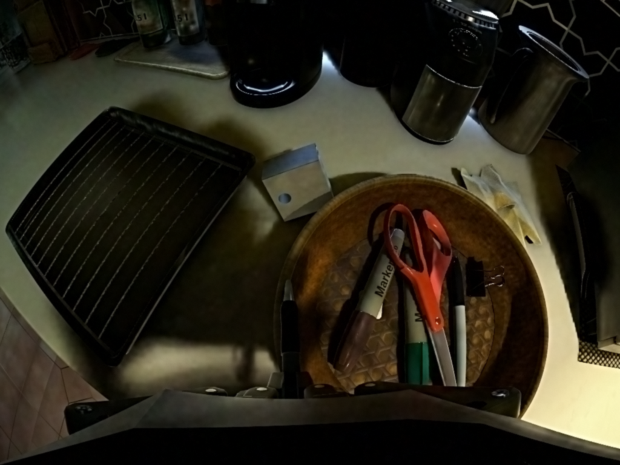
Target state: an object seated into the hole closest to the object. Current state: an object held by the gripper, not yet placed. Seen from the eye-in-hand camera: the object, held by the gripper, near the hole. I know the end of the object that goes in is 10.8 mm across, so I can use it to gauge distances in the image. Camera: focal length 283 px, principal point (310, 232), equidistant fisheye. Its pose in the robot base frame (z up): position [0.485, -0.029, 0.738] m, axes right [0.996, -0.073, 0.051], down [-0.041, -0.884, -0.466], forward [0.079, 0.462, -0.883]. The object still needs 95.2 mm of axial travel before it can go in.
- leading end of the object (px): (288, 280)
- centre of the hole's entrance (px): (284, 198)
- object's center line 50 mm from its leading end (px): (290, 357)
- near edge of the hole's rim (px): (284, 193)
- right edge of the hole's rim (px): (291, 198)
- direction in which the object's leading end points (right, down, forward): [-0.06, -0.76, 0.64]
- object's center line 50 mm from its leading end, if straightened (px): (292, 354)
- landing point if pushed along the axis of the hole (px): (285, 191)

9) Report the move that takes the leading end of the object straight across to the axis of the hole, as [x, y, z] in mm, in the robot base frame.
[-0.5, -2.3, -6.9]

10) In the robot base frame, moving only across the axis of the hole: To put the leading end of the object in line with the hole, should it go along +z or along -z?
-z

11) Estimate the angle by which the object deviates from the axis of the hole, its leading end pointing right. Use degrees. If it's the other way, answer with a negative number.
1

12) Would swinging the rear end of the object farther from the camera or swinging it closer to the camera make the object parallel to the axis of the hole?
closer

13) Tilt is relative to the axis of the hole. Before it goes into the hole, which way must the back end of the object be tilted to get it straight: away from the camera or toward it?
The back end must be tilted 6° toward the camera.

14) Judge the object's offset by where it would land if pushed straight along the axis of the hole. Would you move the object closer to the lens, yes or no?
No

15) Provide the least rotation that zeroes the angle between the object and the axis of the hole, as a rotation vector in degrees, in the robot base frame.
[-6, 0, 1]

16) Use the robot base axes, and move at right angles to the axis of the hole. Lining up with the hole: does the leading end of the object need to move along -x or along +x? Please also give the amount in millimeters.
0 mm
